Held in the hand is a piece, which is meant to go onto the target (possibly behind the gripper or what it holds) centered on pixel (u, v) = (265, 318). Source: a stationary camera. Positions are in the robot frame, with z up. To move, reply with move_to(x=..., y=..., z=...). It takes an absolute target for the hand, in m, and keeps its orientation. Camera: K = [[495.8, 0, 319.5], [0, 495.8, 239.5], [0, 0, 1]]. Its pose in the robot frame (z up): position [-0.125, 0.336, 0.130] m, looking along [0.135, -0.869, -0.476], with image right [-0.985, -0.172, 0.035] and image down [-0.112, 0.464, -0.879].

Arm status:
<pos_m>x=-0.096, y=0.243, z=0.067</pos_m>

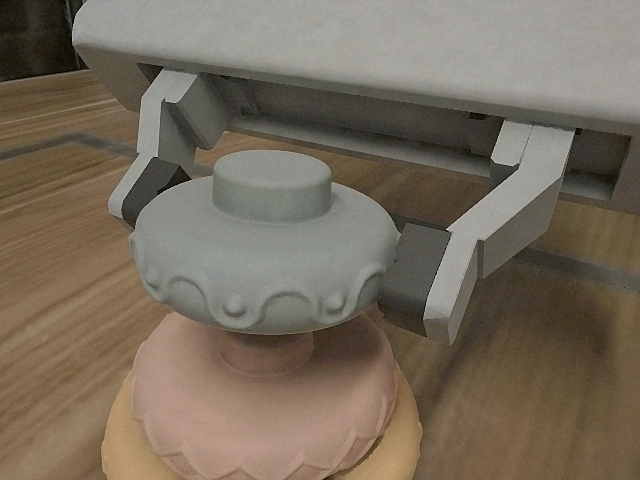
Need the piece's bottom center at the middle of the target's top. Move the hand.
move_to(x=-0.092, y=0.234, z=0.046)
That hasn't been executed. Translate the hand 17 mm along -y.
move_to(x=-0.096, y=0.226, z=0.067)
